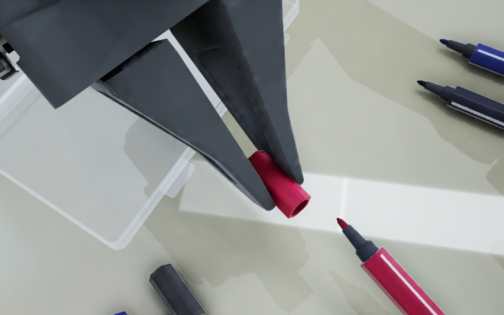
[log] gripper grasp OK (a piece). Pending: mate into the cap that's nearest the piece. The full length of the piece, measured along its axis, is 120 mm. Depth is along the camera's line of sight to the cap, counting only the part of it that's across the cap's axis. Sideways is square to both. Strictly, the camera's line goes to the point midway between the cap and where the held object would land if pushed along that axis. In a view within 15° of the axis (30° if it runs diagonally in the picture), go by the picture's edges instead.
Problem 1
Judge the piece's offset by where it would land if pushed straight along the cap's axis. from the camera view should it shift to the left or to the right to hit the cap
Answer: to the left
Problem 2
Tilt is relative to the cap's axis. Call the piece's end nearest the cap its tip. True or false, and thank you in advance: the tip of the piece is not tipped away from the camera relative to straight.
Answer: True
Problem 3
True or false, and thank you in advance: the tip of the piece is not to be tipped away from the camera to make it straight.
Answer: False
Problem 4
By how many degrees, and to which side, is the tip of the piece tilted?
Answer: 3.0° to the right
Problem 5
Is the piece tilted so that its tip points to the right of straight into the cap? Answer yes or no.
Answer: yes
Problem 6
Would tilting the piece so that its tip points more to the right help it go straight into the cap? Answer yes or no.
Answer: no
